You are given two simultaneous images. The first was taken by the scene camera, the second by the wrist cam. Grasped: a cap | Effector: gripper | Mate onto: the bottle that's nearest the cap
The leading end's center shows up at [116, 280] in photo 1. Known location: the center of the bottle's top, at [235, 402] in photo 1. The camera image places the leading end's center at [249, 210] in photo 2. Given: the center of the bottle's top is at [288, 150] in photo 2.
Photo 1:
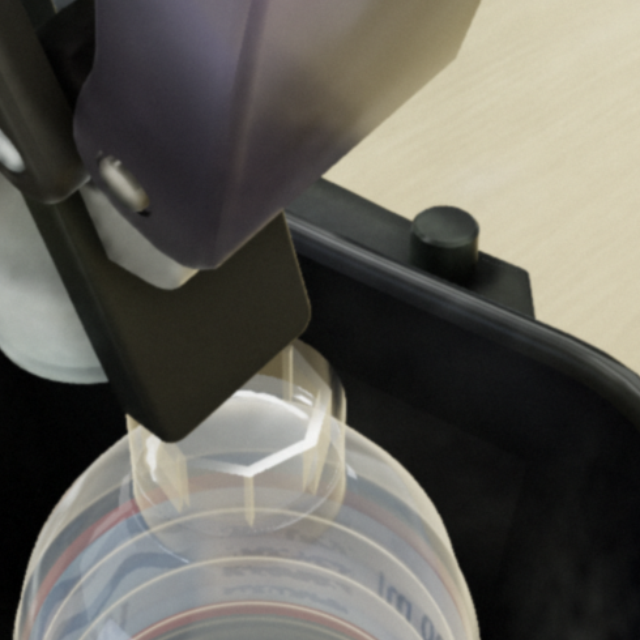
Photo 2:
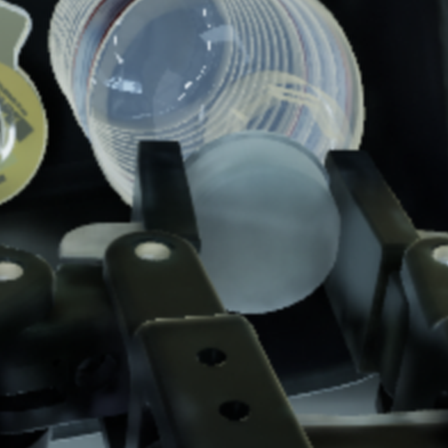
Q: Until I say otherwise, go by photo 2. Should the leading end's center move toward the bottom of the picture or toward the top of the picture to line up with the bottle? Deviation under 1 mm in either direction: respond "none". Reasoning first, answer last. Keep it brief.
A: Leading end at [249, 210], bottle at [288, 150]
Gap along the axis ≈ 15.9 mm
Pushed straight on, it lands at [227, 186]
Its miss has a component of 33.8 px toward the bottom of the picture
Scale that way ≈ 5.3 px/mm
Offset = 33.8 / 5.3 = 6.4 mm
So: up
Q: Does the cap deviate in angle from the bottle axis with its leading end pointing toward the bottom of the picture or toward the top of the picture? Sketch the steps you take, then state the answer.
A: Leading end at [249, 210]
10 mm back along its center line: [257, 237]
If it were straight, that would be at [265, 227]
The difference has a component of 10.5 px toward the bottom of the picture
At about 6.0 px/mm, that's 10.5 / 6.0 = 1.8 mm
Its back end leans asin(1.8 / 10) = 10° that way, so its leading end points toward the top of the picture
So: up
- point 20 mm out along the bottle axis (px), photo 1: [230, 274]
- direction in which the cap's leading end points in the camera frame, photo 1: [0.22, 0.64, 0.73]
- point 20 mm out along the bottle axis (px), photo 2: [323, 177]
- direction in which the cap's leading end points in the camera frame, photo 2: [0.00, -0.39, 0.92]
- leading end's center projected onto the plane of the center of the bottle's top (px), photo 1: [128, 379]
